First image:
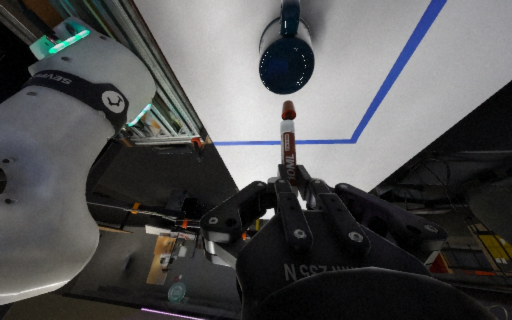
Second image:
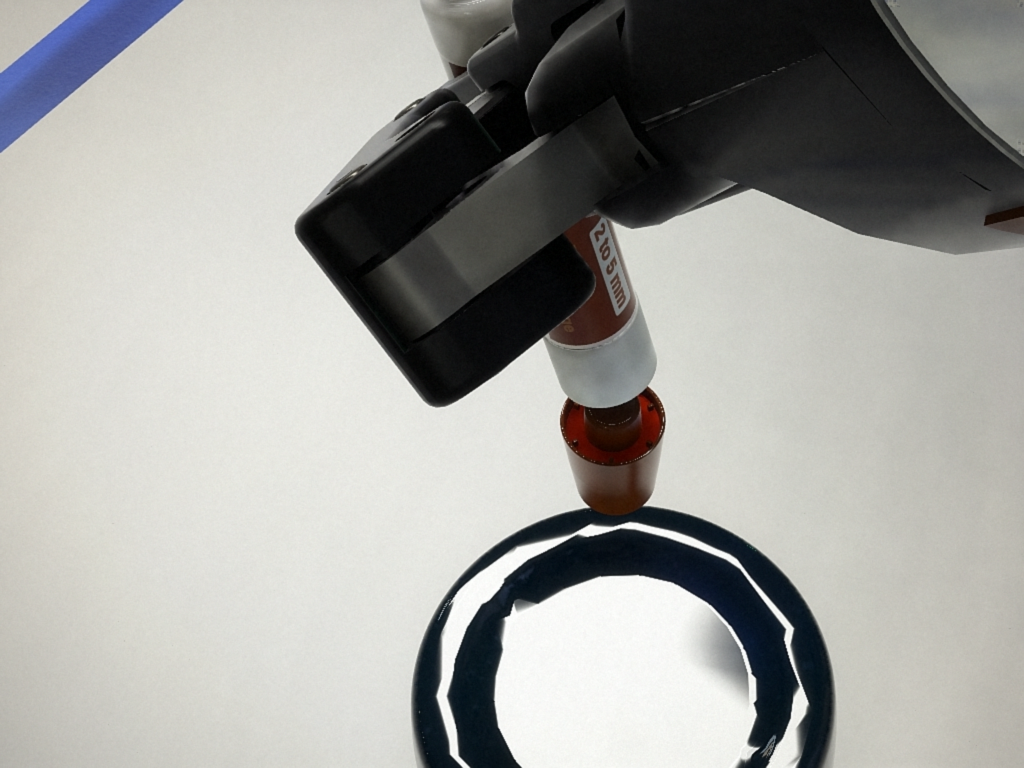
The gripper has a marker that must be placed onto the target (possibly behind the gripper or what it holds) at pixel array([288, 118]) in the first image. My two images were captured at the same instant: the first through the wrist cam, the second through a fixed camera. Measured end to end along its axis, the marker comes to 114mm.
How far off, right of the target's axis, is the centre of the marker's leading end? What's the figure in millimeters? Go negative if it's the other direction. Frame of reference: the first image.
-2.7

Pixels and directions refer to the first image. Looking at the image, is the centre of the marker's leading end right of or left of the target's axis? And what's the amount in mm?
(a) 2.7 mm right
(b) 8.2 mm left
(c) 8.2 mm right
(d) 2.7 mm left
d

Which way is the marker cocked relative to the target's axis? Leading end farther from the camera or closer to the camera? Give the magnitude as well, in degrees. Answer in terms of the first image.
14° closer

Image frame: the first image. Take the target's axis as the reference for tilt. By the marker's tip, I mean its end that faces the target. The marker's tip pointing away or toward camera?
toward

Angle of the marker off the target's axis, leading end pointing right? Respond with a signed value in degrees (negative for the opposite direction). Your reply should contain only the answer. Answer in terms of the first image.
+1

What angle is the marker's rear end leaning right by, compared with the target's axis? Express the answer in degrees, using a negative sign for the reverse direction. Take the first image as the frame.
-1

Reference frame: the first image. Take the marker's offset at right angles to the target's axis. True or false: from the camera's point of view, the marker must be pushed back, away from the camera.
False
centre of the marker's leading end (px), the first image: (287, 123)
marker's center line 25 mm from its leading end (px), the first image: (287, 141)
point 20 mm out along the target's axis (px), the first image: (289, 130)
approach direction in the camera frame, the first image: [0.07, -0.83, 0.55]
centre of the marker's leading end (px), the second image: (608, 369)
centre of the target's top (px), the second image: (611, 404)
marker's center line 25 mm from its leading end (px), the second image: (575, 275)
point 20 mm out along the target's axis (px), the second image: (609, 343)
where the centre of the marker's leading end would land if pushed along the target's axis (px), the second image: (608, 387)
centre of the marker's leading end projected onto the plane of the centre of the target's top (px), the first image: (286, 120)
